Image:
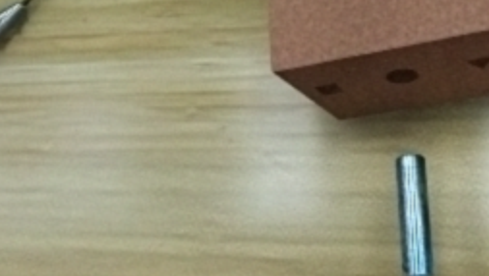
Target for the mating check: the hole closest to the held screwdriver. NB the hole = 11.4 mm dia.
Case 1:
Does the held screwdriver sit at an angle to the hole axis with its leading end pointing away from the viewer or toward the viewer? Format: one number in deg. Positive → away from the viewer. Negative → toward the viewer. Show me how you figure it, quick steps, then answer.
If it were straight, the held screwdriver would be seen about 76° from end-on
It's seen about 71° from end-on
Its back end leans 76 - 71 = 5° toward the viewer, so its leading end points away from the viewer
=> 5

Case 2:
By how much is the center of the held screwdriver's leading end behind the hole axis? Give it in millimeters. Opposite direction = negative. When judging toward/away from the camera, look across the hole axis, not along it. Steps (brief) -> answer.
Leading end at [410, 158], hole at [402, 76]
Gap along the axis ≈ 28.2 mm
Pushed straight in, it lands at [403, 80]
Its miss has a component of 3.8 px away from the viewer
Scale that way ≈ 1.22 px/mm
Offset = 3.8 / 1.22 = 3.1 mm
=> 3.1

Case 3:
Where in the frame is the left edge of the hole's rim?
[385, 77]

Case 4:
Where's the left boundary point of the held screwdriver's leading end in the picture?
[395, 159]

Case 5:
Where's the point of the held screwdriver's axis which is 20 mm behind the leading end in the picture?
[414, 215]

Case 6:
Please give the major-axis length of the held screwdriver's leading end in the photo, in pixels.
30

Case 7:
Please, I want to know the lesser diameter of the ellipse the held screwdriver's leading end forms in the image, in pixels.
10

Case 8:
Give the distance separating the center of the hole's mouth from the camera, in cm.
16.3 cm

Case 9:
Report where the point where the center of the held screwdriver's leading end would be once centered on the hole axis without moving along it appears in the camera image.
[408, 156]

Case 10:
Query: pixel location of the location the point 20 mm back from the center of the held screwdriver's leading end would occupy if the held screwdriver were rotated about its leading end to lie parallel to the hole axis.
[414, 216]
